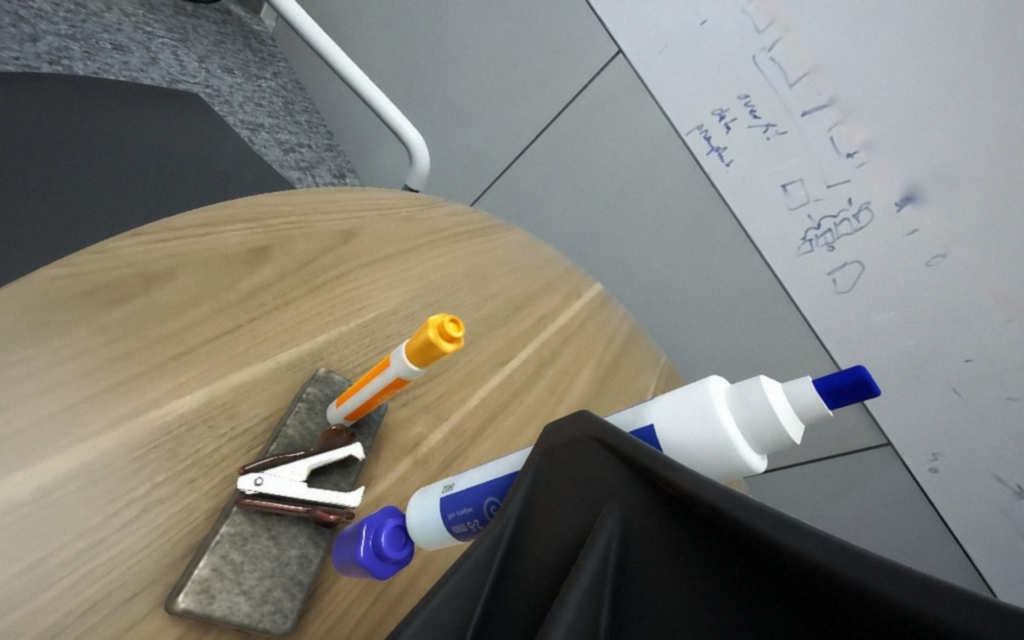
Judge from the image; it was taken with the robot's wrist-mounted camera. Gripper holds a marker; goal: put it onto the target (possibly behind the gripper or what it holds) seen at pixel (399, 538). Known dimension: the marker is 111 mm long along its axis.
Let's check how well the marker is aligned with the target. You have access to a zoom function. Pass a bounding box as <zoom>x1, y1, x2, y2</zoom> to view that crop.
<zoom>350, 420, 570, 640</zoom>
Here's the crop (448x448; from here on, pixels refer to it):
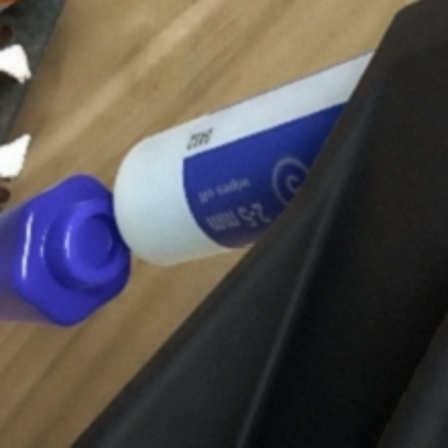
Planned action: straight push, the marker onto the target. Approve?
No. Tilt the marker's tail end 4 degrees toward the camera, pivoting on its leading end. Move the marker 3 mm down in the image and 9 mm toward the camera. Then slide it straight on.
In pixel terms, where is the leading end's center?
(164, 198)
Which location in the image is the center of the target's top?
(99, 240)
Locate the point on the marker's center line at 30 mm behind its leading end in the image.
(303, 154)
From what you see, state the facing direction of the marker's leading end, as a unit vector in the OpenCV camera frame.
[-0.71, 0.45, 0.54]
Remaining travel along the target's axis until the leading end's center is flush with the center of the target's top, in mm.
4 mm
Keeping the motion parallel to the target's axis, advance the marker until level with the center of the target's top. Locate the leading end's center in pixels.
(150, 202)
